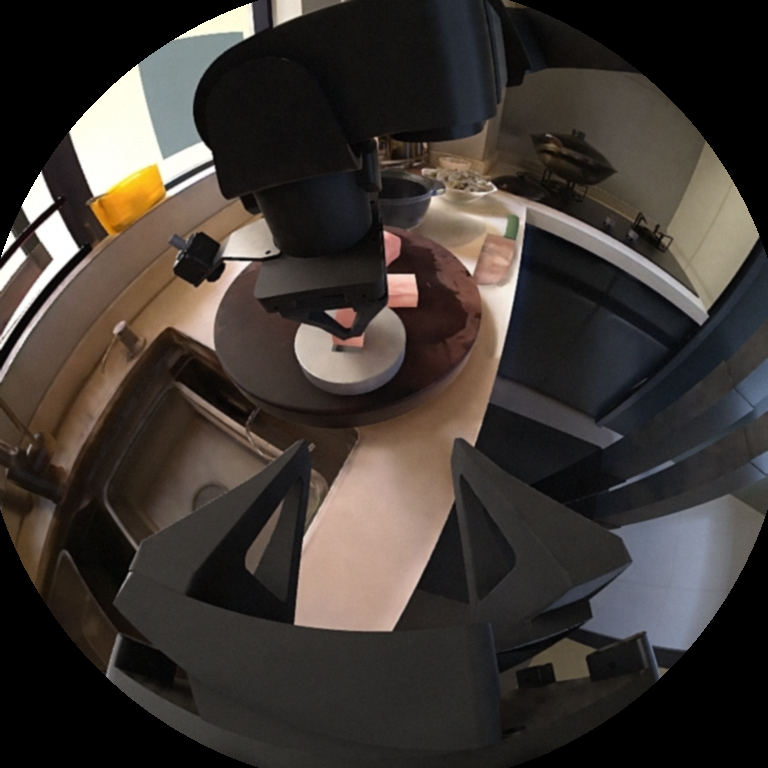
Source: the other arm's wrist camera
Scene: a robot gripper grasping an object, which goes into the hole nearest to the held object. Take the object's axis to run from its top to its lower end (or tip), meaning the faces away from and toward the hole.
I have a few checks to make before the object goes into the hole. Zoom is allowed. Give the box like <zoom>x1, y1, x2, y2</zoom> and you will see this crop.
<zoom>300, 290, 400, 390</zoom>
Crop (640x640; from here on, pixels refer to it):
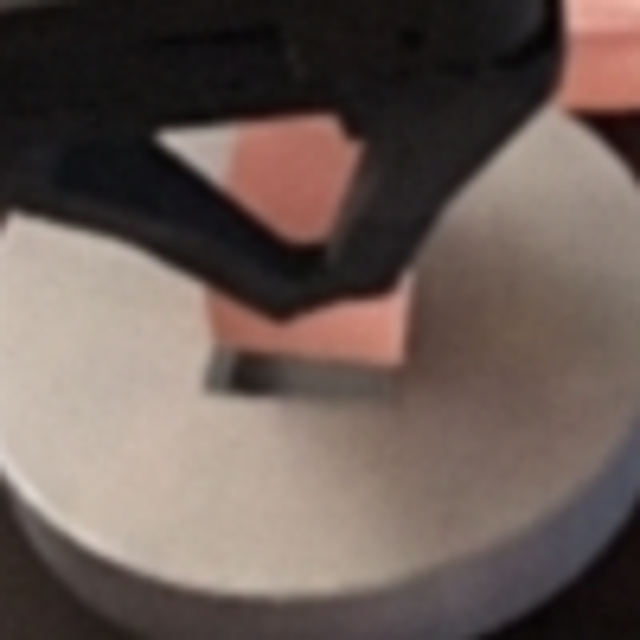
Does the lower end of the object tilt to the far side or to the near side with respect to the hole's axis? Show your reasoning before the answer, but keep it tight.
If it were straight, the object would be seen about 43° from end-on
It's seen about 34° from end-on
Its top leans 43 - 34 = 9° to the near side, so its lower end points to the far side
Answer: far side
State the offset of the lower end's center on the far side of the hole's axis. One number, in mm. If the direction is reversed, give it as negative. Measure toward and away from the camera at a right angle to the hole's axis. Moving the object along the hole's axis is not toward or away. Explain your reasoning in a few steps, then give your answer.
Lower end at [327, 242], hole at [316, 287]
Gap along the axis ≈ 7.5 mm
Pushed straight in, it lands at [332, 278]
Its miss has a component of 6.3 px to the far side
Scale that way ≈ 5.25 px/mm
Offset = 6.3 / 5.25 = 1.2 mm
Answer: 1.2
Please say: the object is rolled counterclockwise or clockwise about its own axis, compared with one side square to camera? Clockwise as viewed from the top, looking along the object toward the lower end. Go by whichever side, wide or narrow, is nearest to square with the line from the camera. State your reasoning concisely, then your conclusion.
Across its lower end, its midline runs from [239, 234] to [416, 251]
Square to the camera, that would run from [238, 248] to [416, 238]
So it's rolled about 10° clockwise
Answer: clockwise
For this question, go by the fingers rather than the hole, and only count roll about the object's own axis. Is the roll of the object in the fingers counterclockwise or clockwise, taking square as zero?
clockwise
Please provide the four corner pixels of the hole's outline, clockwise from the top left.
[253, 183], [423, 190], [386, 404], [200, 393]
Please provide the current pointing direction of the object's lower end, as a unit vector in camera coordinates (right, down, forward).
[-0.08, 0.38, 0.92]
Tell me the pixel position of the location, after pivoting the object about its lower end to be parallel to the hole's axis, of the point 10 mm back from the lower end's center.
[320, 192]
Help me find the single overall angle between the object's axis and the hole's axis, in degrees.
10
